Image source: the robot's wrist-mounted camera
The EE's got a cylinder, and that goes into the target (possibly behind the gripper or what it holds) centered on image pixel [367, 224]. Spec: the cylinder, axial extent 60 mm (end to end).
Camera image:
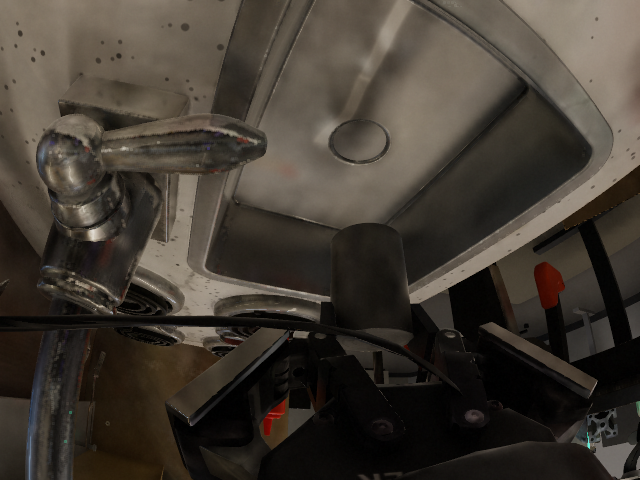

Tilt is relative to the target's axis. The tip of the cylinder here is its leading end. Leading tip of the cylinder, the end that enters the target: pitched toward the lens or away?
Away
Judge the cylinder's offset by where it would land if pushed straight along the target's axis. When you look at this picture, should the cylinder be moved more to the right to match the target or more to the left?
right
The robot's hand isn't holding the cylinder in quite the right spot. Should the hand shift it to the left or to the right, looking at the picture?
It should shift it to the right.
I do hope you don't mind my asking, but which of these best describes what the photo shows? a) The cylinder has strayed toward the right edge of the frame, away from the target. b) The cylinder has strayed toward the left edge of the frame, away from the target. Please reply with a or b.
b
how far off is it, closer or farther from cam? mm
farther, 18.9 mm
